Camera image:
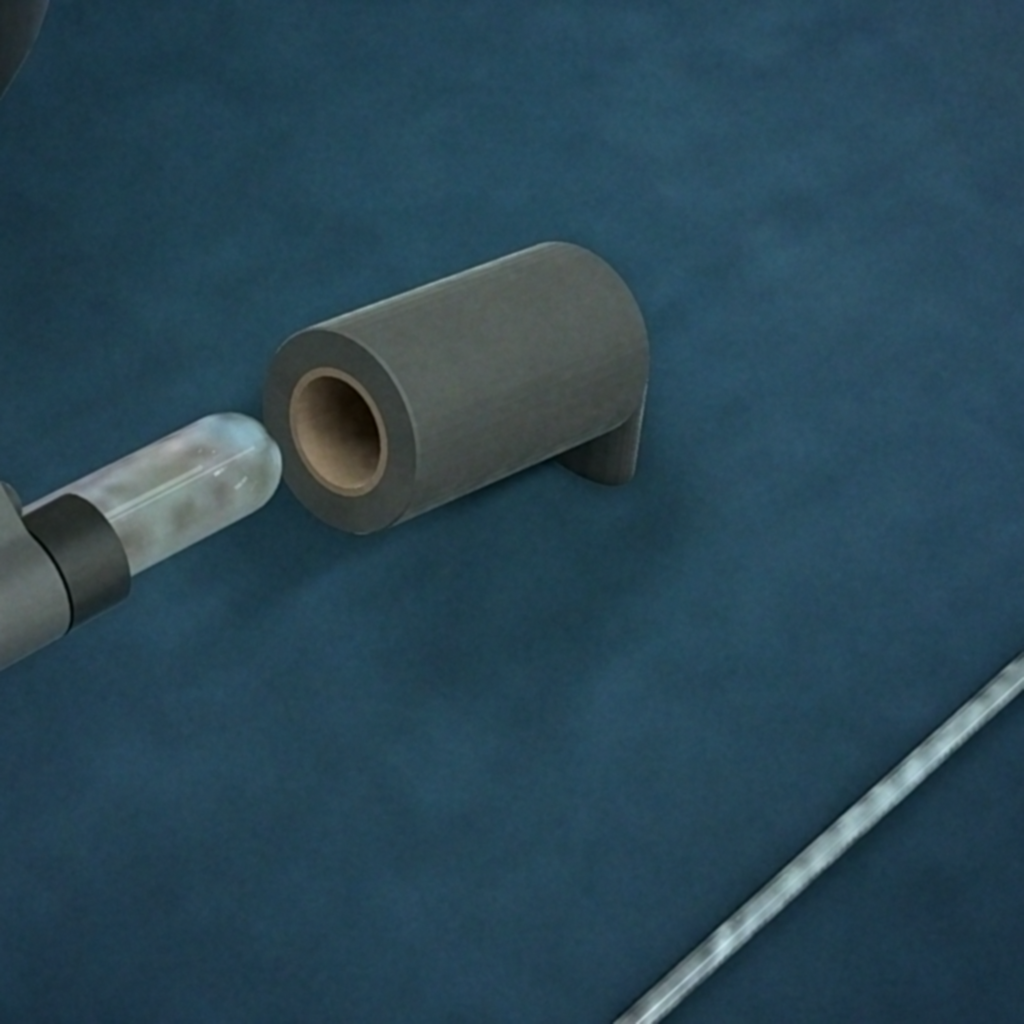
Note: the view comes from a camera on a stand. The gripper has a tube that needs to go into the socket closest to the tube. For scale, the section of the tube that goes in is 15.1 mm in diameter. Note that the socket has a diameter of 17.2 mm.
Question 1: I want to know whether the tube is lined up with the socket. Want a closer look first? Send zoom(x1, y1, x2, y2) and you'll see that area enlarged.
zoom(60, 170, 480, 590)
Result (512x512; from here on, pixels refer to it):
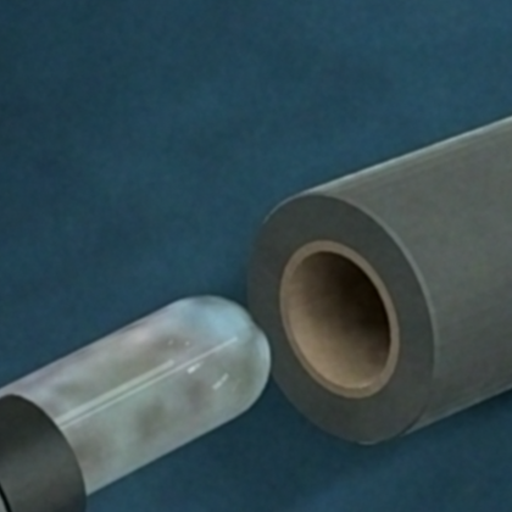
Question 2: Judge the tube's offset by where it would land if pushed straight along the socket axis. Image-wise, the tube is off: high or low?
High
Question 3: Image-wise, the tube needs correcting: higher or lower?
Lower
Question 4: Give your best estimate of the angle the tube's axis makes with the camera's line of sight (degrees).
56°
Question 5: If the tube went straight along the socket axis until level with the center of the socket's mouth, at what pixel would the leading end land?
(324, 307)
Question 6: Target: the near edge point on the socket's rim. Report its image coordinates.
(384, 301)
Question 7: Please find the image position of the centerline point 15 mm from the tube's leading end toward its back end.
(157, 384)
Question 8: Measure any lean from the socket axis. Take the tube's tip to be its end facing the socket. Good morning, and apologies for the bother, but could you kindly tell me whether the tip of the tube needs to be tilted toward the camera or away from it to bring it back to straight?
Away
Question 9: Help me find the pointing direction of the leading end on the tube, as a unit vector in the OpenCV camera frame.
[0.69, -0.39, 0.60]
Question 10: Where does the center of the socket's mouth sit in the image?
(338, 319)
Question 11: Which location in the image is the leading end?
(253, 335)
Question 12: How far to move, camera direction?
2 mm toward the camera.
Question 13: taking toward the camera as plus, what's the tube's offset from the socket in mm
-2 mm
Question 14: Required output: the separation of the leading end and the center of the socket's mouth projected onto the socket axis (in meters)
0.012 m
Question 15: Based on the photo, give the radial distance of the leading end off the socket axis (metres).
0.003 m
